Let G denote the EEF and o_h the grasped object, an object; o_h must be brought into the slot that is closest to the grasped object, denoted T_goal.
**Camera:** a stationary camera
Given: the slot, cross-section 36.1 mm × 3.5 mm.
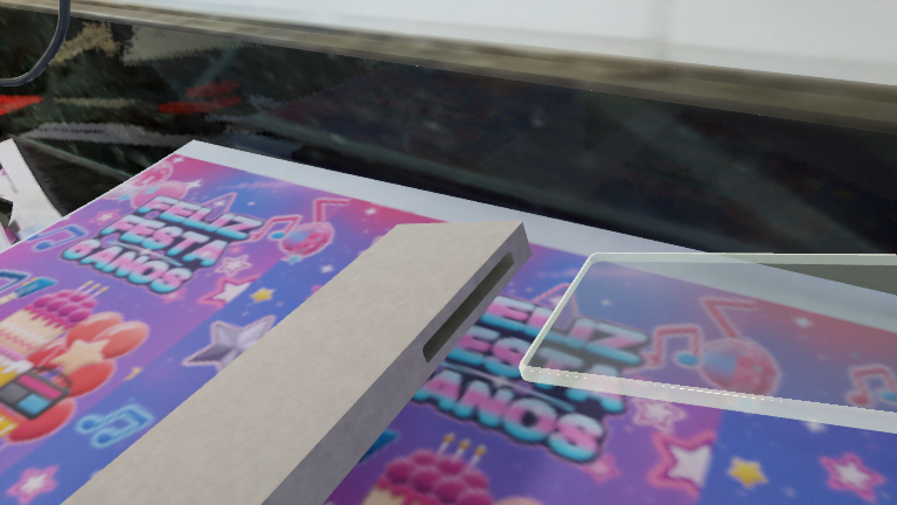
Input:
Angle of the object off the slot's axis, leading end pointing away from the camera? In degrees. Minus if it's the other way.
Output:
-1.0
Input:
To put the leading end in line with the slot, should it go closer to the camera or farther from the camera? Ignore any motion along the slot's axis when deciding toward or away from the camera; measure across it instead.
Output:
Farther
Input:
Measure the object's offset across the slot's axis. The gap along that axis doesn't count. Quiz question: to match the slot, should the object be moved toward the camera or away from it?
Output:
Away from it
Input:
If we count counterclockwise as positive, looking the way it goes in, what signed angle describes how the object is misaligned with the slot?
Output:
1.7°
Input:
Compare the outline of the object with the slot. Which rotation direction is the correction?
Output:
Clockwise
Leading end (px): (557, 308)
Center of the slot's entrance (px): (472, 301)
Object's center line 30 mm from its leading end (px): (740, 320)
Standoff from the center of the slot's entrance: 21.9 mm
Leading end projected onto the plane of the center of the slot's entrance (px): (457, 302)
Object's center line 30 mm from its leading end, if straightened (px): (739, 320)
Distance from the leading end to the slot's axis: 5.1 mm
